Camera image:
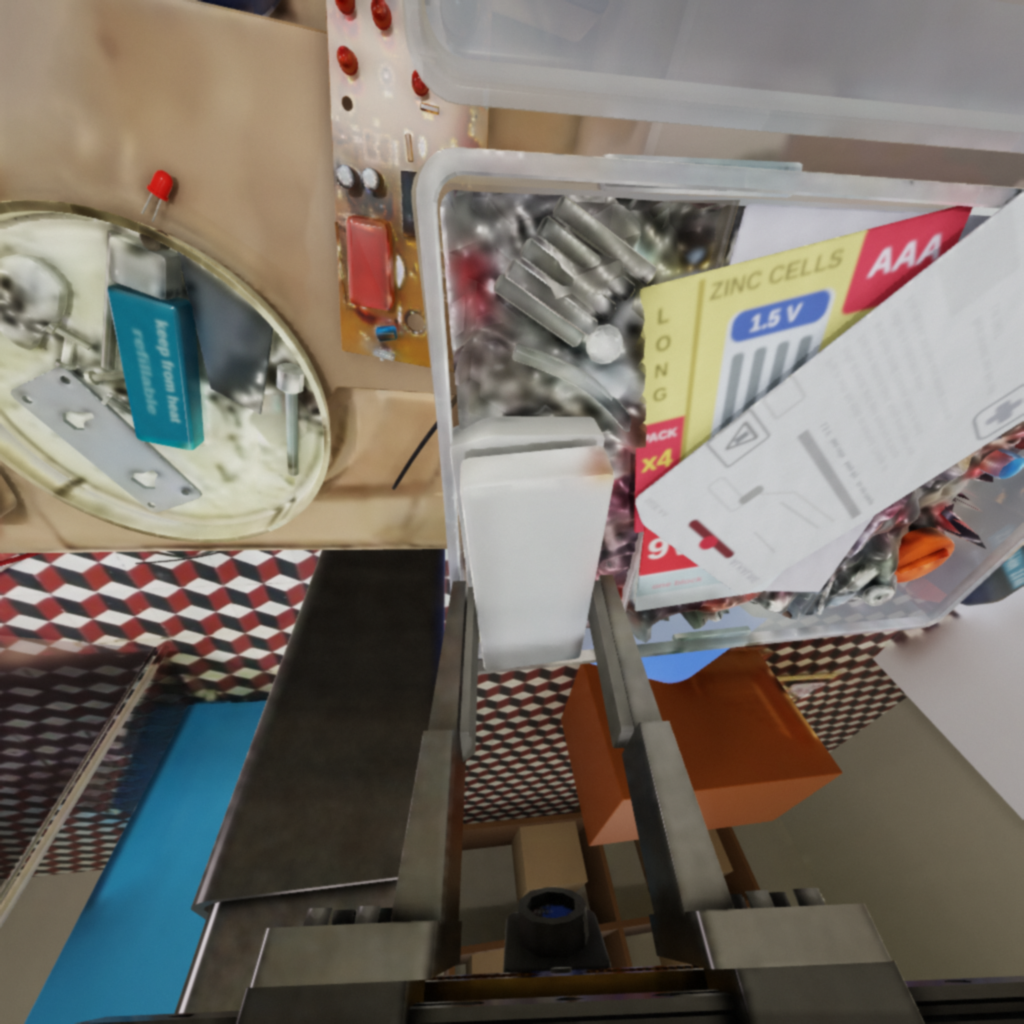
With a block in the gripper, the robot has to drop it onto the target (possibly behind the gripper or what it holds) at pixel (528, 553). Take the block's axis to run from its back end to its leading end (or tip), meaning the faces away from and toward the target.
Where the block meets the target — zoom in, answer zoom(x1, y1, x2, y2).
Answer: zoom(370, 380, 730, 740)
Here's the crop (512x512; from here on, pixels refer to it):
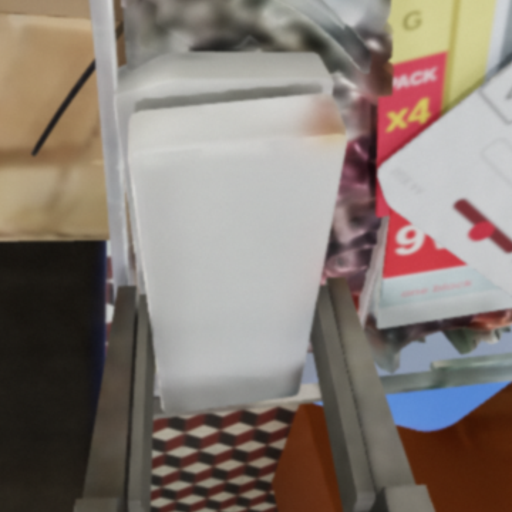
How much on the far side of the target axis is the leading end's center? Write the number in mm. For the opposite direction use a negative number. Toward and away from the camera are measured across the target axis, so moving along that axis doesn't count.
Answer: 0.0
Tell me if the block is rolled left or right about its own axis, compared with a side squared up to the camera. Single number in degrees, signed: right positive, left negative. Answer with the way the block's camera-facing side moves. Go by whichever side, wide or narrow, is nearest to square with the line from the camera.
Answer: 9
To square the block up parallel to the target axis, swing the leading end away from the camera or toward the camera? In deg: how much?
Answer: away, 4°
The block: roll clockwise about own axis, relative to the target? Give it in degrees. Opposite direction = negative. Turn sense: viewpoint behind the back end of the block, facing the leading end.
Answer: -1
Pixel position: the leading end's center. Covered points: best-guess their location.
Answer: (229, 265)
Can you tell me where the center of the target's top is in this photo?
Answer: (224, 246)
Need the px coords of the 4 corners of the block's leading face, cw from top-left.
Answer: (127, 110), (336, 92), (292, 360), (161, 377)
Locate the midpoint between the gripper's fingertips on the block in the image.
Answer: (231, 305)
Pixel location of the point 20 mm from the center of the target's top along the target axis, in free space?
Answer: (240, 315)
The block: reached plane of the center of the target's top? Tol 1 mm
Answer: no
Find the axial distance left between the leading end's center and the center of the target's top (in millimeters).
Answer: 6.2 mm
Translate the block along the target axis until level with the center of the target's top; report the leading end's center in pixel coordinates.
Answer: (225, 246)
